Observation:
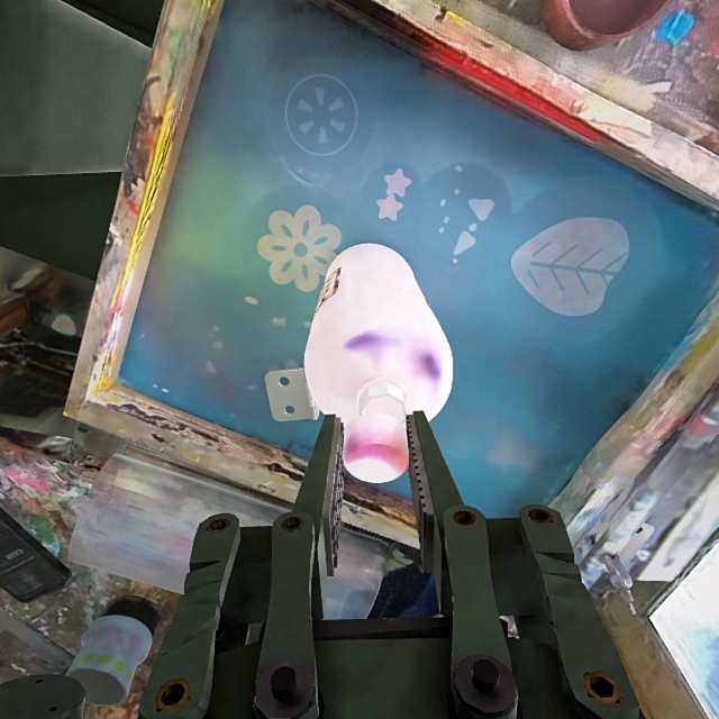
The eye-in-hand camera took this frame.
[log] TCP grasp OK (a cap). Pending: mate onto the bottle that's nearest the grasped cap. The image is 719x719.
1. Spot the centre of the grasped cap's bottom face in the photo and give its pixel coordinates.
[375, 435]

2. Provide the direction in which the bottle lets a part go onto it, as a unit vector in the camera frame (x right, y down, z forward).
[0.01, -0.39, 0.92]

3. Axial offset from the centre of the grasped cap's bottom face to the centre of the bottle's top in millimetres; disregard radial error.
12.3 mm

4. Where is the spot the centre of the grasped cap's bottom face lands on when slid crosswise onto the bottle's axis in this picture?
[384, 429]

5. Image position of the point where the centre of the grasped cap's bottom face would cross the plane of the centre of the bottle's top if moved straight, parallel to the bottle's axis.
[374, 421]

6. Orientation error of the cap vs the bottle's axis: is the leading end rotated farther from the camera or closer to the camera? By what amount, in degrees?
13.6 degrees closer

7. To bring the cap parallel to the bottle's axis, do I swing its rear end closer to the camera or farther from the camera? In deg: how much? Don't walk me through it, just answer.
13.6 degrees closer

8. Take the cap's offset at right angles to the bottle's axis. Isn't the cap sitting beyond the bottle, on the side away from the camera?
Yes

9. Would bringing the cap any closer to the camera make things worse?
No

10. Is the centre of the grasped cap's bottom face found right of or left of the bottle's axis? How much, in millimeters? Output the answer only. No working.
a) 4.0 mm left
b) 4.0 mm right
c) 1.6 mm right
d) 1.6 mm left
a
